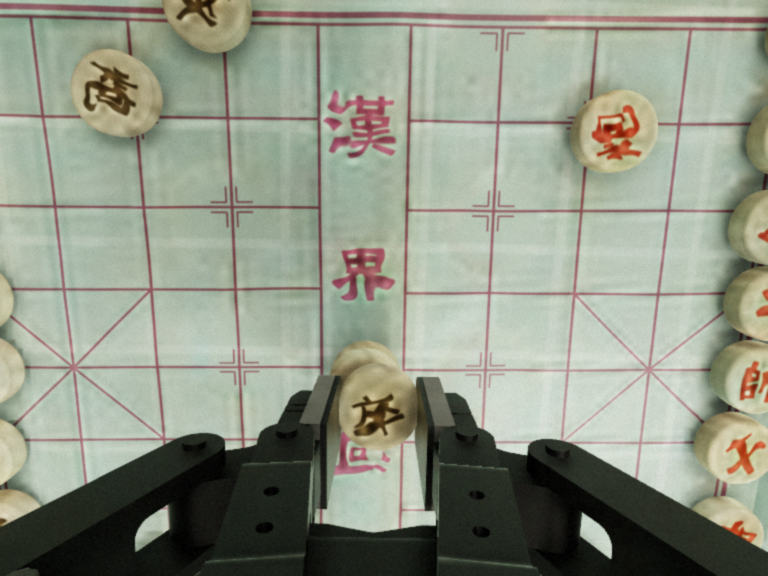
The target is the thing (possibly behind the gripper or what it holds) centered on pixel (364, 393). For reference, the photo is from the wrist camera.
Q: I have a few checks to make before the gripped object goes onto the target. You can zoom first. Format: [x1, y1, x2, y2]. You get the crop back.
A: [260, 320, 450, 510]
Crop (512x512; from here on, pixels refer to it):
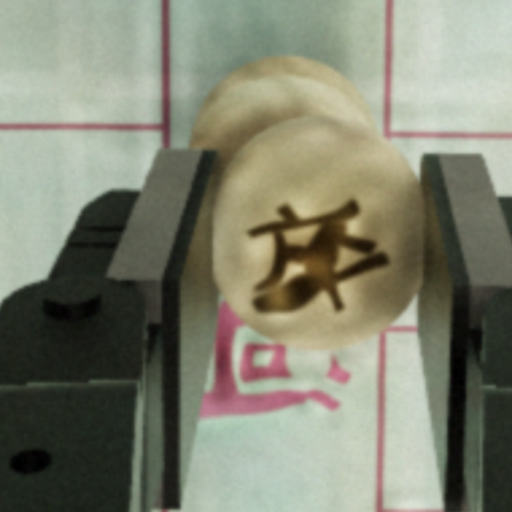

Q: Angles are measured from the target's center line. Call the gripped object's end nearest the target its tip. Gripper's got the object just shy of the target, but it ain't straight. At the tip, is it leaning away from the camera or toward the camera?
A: Away

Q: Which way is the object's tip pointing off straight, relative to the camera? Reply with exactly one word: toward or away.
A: away

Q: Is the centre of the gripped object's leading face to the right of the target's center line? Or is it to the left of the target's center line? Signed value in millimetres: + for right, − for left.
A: 4

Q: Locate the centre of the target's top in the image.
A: (282, 197)

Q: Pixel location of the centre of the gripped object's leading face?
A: (319, 218)

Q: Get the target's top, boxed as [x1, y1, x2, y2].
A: [178, 102, 385, 291]

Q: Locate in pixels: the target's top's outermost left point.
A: (178, 194)

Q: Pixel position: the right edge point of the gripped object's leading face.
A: (425, 222)

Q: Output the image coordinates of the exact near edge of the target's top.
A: (285, 99)

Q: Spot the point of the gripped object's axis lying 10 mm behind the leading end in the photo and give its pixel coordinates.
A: (318, 243)

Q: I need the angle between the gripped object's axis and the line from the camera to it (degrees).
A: 15 degrees

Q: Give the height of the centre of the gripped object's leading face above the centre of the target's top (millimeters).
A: 5 mm

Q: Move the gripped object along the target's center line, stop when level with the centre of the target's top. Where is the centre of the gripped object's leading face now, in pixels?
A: (319, 201)
